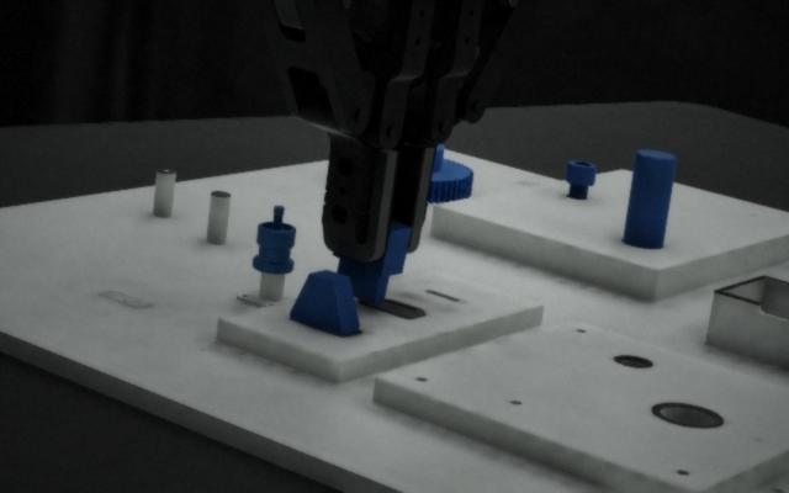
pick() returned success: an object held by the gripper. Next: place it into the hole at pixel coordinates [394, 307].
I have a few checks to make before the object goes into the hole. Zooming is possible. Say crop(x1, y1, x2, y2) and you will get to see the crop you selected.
crop(270, 200, 450, 380)
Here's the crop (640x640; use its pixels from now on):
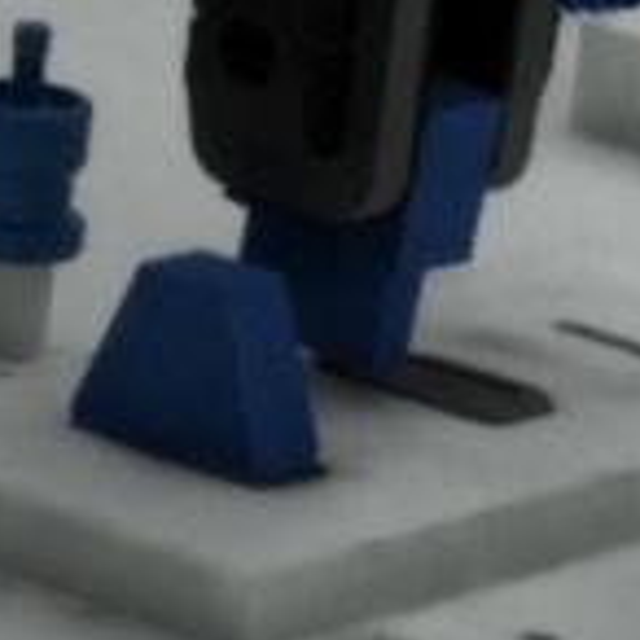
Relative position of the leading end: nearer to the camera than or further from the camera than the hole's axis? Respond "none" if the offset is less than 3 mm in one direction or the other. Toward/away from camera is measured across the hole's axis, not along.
none
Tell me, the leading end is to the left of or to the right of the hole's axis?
Left
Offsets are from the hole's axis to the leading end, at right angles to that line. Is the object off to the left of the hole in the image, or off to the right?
It's off to the left.
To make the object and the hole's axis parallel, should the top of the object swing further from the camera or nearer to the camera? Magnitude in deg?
2.7° further
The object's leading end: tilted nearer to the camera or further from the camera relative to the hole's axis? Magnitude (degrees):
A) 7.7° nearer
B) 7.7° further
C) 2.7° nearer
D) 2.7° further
D
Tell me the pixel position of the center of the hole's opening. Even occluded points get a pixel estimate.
(443, 384)
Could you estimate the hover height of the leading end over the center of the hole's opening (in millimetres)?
3
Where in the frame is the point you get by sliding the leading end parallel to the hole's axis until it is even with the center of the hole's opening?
(318, 370)
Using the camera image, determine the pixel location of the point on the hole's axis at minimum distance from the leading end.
(447, 353)
